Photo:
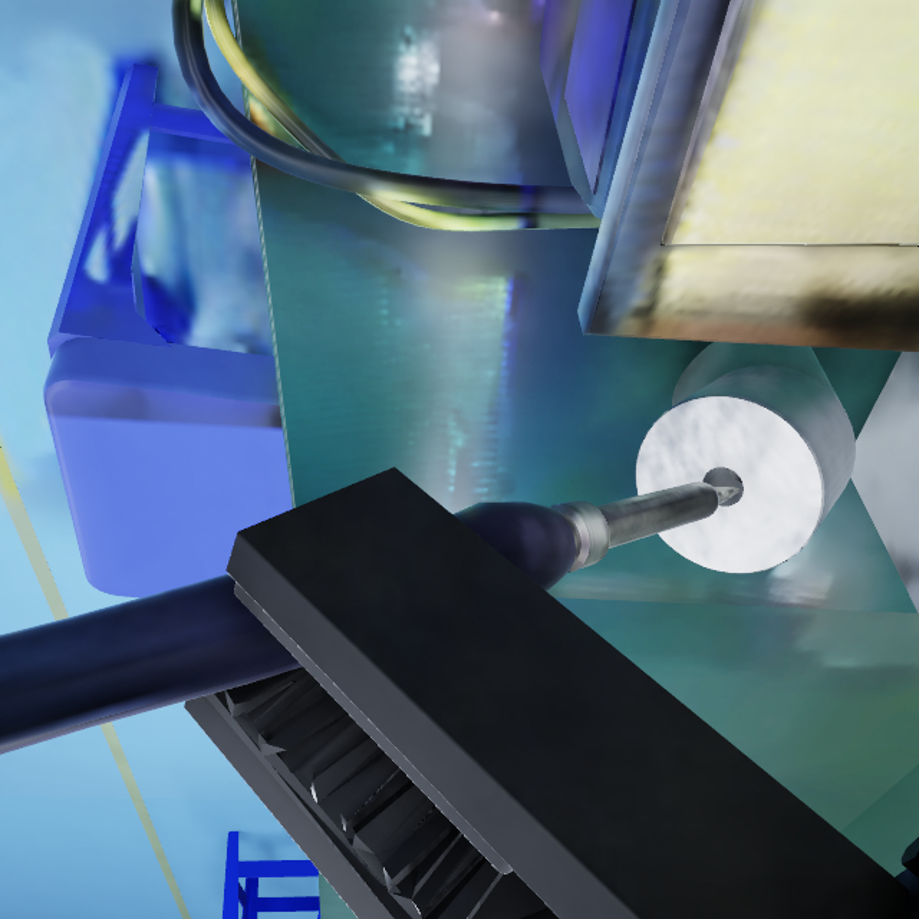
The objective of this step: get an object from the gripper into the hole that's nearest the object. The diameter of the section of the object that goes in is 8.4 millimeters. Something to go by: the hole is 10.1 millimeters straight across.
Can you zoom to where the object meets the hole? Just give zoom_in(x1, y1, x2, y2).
zoom_in(630, 380, 810, 560)
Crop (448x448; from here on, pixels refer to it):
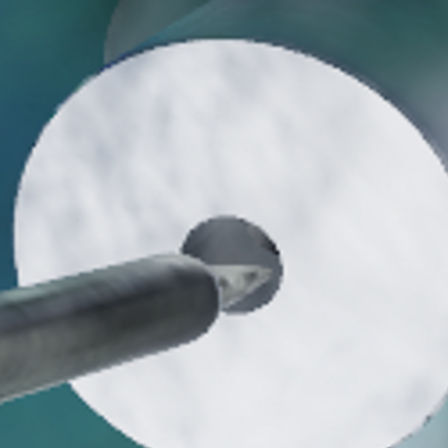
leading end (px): x=268, y=272
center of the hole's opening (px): x=230, y=265
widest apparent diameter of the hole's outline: 107 px
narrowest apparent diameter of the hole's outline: 94 px
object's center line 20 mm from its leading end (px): x=157, y=303
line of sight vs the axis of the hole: 26 deg
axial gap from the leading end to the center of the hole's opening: 1.5 mm
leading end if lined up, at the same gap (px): x=225, y=270
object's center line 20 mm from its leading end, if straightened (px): x=198, y=342
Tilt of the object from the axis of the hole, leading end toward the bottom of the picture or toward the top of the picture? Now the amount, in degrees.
7 deg down
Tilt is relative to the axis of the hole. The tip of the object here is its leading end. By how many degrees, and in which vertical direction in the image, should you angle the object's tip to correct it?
7° up
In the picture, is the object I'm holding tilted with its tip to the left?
No
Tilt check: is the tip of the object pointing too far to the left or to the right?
right
